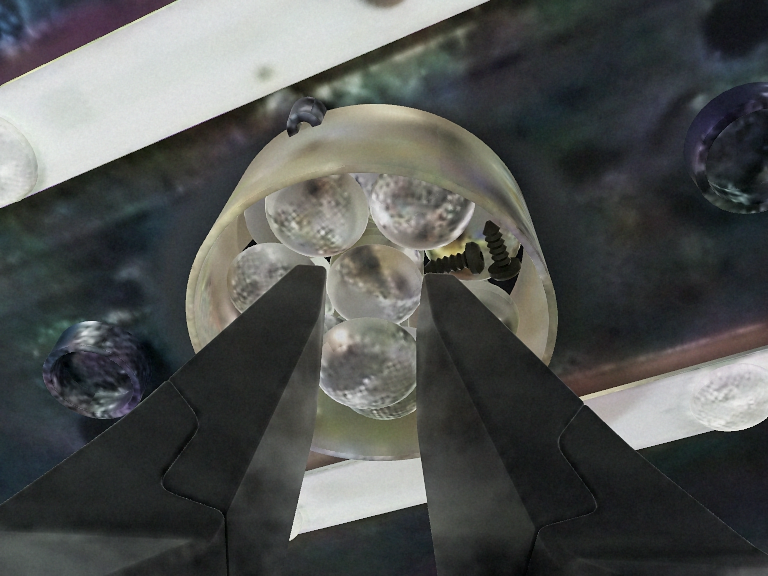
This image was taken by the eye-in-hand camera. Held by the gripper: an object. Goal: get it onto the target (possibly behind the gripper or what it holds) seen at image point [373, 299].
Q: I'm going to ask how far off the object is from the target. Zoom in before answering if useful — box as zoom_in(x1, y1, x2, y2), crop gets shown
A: zoom_in(280, 230, 470, 420)
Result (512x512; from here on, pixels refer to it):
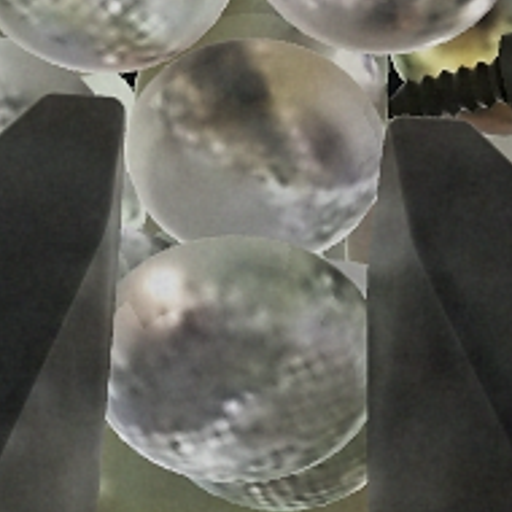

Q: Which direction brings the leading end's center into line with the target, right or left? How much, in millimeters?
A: 0 mm

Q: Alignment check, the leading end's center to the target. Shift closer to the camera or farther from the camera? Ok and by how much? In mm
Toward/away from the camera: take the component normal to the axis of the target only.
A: 0 mm

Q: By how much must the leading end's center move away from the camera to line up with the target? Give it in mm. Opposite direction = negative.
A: 0

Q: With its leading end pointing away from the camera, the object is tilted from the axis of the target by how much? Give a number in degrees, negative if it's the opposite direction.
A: 1

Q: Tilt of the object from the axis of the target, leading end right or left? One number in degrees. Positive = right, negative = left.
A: -3
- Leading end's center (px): [236, 350]
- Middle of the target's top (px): [251, 187]
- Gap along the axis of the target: 14 mm
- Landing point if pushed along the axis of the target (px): [253, 194]
